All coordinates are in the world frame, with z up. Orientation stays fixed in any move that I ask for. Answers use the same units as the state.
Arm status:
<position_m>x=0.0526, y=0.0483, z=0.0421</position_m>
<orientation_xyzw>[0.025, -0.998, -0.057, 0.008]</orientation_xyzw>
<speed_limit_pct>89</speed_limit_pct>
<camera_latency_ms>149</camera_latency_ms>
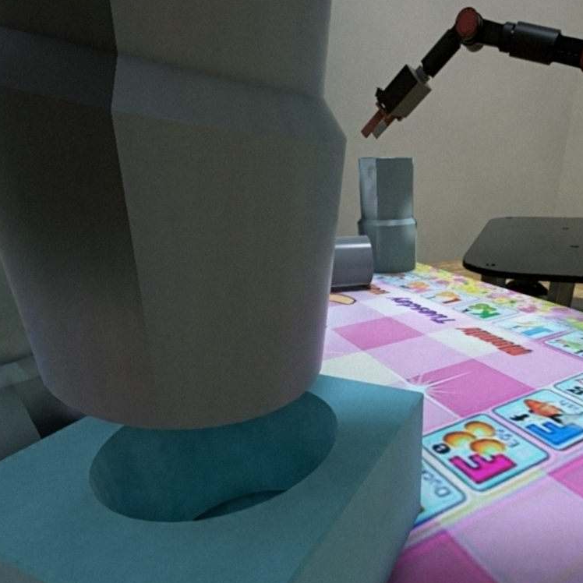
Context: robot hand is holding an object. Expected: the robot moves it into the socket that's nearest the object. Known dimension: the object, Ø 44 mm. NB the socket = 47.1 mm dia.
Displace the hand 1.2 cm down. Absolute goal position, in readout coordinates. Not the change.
x=0.0526, y=0.0483, z=0.0301
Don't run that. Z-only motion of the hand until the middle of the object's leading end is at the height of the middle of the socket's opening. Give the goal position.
x=0.0526, y=0.0483, z=0.0215
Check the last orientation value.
[0.025, -0.998, -0.057, 0.008]
